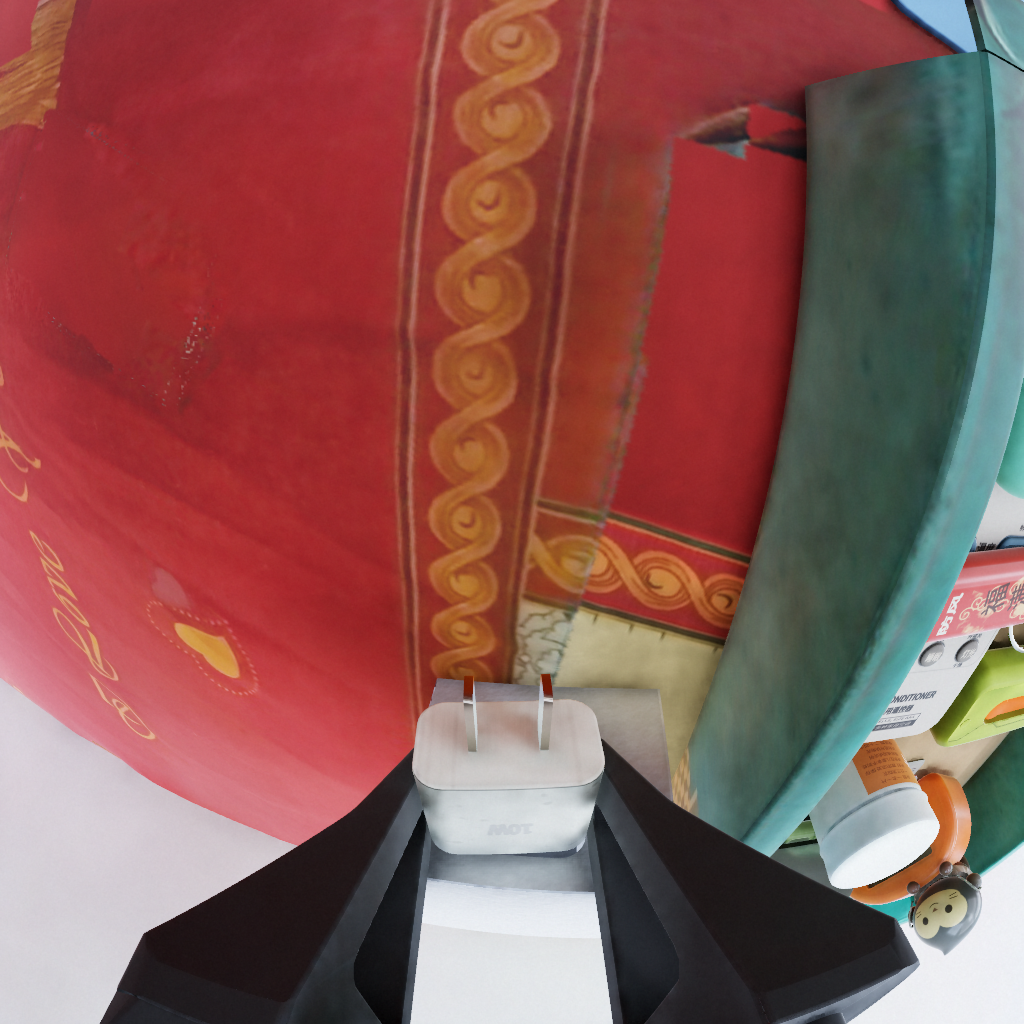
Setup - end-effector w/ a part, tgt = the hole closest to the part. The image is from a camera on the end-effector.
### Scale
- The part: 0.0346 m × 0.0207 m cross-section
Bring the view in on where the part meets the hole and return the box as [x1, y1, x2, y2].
[370, 630, 650, 910]
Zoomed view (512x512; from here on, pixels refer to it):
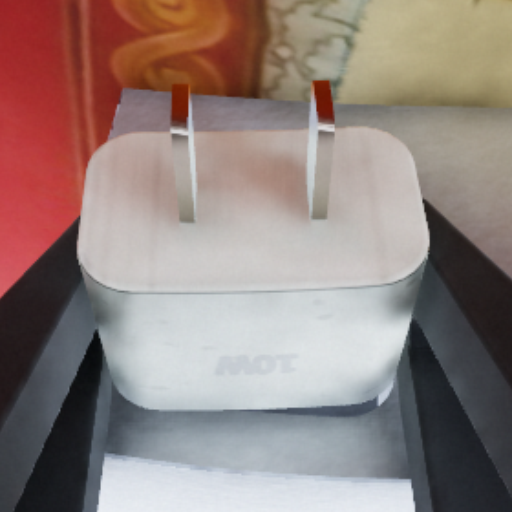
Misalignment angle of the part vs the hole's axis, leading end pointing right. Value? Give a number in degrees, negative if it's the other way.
-1
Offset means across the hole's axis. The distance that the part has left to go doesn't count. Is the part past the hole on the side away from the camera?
No
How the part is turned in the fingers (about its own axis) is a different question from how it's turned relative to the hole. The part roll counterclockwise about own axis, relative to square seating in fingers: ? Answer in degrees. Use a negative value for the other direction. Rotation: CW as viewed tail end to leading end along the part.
1
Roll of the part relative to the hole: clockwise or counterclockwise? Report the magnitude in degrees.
8° counterclockwise
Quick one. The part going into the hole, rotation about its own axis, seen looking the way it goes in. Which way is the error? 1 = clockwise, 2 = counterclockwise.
2
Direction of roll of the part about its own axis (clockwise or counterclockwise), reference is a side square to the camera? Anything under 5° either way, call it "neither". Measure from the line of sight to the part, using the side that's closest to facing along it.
neither
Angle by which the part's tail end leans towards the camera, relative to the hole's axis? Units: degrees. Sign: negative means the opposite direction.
-1
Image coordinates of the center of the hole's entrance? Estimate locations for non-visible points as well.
(254, 336)
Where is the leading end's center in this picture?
(253, 340)
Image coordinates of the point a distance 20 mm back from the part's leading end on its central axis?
(252, 258)
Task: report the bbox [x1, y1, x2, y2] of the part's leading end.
[112, 269, 394, 413]
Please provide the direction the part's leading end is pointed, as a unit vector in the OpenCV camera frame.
[0.00, 0.88, 0.47]
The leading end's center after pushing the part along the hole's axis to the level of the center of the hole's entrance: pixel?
(253, 346)
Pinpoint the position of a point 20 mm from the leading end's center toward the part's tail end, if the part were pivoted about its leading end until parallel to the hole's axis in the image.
(248, 262)
